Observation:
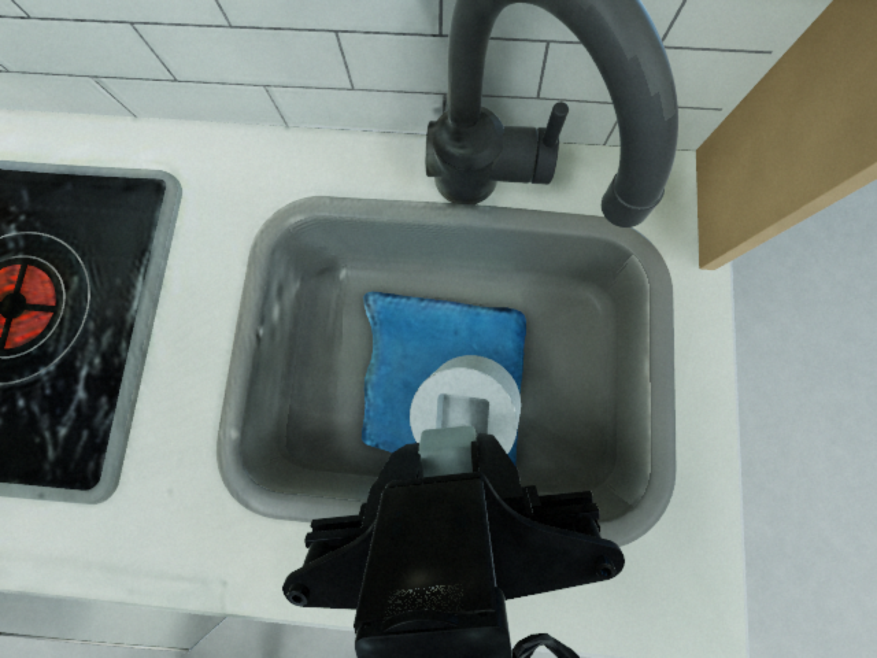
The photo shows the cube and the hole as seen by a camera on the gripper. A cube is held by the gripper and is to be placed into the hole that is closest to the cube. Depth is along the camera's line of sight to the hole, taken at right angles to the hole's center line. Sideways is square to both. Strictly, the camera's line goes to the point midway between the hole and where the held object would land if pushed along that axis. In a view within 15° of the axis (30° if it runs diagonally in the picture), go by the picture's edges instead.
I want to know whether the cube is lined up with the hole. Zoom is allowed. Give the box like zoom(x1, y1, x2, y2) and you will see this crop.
zoom(390, 380, 540, 530)
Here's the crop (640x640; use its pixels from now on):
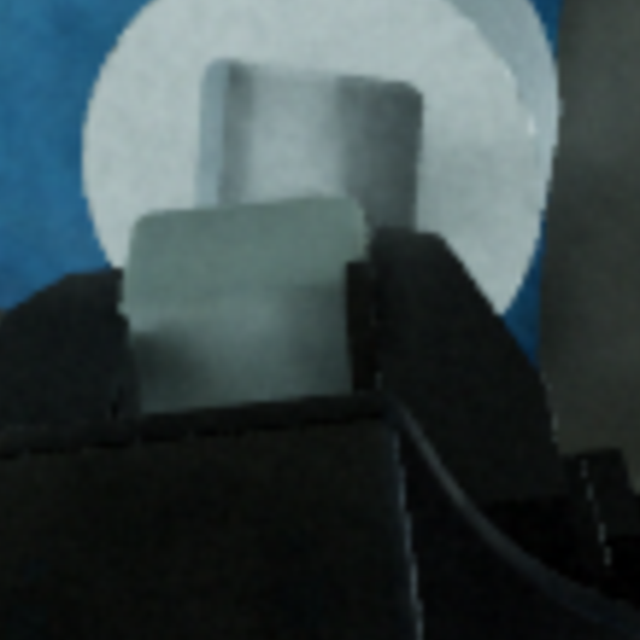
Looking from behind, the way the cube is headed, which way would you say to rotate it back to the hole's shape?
Clockwise.
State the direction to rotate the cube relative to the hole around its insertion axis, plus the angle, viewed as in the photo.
clockwise, 10°
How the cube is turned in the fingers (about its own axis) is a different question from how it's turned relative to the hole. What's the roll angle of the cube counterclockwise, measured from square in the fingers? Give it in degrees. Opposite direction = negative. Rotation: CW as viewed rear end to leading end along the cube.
-1
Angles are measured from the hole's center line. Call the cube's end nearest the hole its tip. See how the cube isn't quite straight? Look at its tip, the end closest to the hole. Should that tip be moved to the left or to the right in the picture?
Right
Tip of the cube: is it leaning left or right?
Left.
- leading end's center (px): (257, 303)
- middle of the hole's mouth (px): (305, 177)
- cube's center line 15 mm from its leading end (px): (256, 370)
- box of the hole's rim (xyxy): [190, 56, 425, 299]
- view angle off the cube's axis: 26°
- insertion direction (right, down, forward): [0.23, -0.13, 0.96]
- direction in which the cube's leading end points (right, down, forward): [0.04, -0.18, 0.98]
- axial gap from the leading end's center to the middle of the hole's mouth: 30.3 mm
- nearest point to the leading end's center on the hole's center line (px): (254, 269)
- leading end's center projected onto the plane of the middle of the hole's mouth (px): (308, 206)
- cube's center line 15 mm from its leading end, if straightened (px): (226, 362)
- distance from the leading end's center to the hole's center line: 3.8 mm
